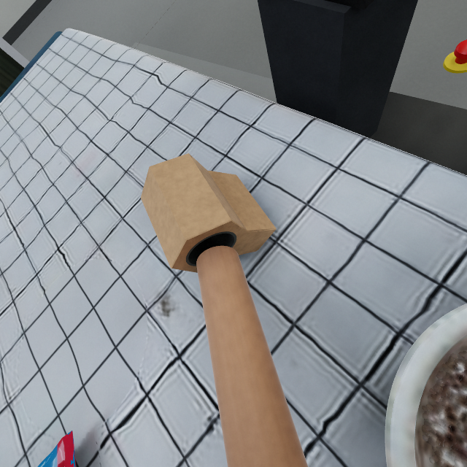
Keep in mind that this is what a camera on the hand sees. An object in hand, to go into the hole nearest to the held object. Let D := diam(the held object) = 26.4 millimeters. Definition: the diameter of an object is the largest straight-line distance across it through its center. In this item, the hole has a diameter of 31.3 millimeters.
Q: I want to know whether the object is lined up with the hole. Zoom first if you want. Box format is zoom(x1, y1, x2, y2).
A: zoom(110, 210, 350, 450)
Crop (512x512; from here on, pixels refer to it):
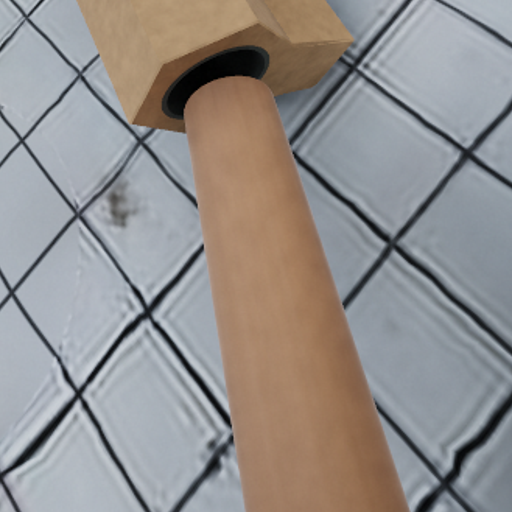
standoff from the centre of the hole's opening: 6.9 mm
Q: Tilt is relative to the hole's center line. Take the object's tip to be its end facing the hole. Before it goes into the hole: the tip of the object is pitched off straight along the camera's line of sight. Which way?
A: Away from the lens
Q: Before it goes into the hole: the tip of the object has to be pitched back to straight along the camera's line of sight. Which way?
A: Toward the lens
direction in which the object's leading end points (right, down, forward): [-0.23, -0.68, 0.69]
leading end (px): (229, 106)
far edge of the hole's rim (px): (227, 103)
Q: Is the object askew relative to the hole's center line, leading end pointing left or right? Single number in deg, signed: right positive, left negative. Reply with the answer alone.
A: +12
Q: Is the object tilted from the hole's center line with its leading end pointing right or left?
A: right
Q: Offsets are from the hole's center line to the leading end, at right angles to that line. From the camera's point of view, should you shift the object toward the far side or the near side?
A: The near side
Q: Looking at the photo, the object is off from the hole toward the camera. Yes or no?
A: No
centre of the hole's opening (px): (217, 84)
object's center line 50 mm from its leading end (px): (270, 279)
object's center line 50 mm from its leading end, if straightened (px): (319, 271)
